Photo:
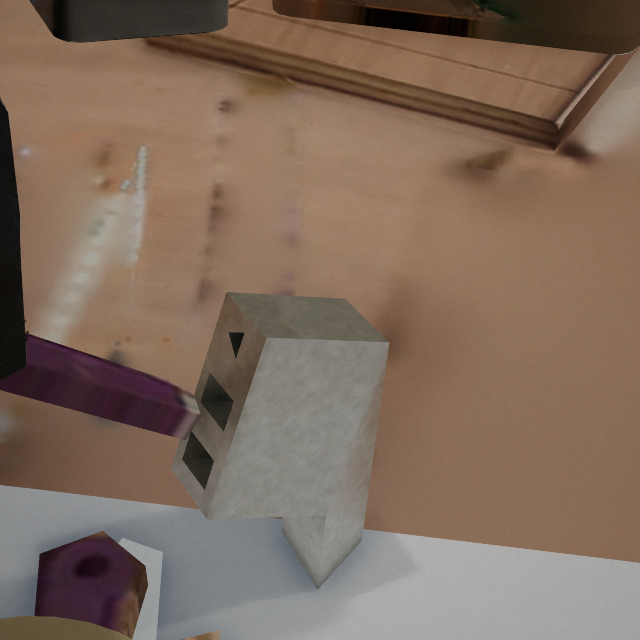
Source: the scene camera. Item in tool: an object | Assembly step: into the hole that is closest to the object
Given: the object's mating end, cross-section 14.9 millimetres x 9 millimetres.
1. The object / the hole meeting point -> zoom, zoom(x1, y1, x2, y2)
zoom(60, 280, 320, 540)
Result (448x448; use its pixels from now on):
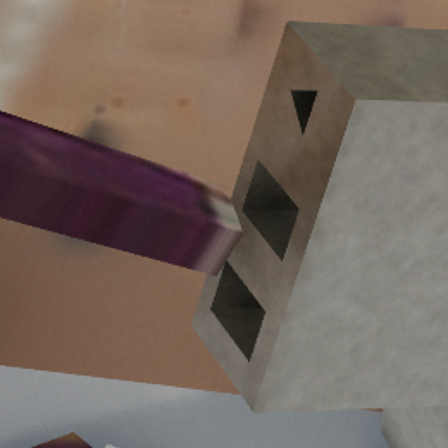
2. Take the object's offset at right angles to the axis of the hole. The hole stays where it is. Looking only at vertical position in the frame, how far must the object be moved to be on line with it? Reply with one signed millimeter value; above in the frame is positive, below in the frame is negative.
+3.6 mm
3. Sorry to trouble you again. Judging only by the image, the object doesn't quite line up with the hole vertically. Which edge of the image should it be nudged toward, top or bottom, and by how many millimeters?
Top, 3.6 mm
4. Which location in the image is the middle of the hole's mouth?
(270, 209)
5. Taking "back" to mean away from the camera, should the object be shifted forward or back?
forward
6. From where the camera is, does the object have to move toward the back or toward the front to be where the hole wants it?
front
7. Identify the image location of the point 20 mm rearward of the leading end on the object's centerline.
(117, 199)
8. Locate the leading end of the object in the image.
(223, 231)
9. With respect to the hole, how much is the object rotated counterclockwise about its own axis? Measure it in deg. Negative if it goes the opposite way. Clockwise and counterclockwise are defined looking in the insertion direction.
-5.1
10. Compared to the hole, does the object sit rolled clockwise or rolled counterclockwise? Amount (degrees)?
5.1° clockwise
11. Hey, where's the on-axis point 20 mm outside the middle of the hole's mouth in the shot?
(161, 208)
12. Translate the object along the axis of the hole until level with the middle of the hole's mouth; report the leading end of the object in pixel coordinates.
(256, 231)
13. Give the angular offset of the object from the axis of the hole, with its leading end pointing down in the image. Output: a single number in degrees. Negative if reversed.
14.6
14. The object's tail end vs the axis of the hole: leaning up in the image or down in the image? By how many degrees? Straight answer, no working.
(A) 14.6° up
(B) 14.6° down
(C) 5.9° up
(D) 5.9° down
A
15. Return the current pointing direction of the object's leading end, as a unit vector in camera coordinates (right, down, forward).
[0.80, 0.29, 0.53]
